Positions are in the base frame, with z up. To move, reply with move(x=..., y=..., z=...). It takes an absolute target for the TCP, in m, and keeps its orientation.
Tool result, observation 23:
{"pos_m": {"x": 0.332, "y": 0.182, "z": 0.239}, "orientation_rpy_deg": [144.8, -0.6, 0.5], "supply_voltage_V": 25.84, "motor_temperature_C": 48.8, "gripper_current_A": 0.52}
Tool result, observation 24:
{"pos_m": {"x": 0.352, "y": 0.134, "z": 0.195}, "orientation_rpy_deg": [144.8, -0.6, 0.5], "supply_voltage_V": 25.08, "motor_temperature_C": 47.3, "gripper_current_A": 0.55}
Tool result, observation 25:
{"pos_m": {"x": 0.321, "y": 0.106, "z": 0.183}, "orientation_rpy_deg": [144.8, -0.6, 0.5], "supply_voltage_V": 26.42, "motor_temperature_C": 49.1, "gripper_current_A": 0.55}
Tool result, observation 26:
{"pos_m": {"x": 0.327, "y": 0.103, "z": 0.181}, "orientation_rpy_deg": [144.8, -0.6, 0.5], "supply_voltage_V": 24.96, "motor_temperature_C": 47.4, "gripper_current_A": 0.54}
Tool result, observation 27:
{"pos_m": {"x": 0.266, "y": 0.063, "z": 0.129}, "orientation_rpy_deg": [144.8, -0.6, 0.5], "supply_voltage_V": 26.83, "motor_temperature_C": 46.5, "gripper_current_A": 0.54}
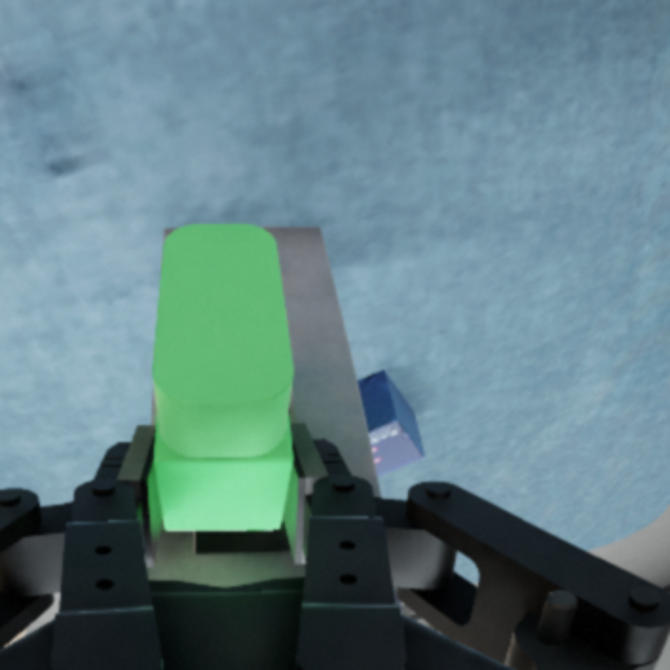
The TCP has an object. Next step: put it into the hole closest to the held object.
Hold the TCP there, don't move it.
move(x=0.266, y=0.063, z=0.129)
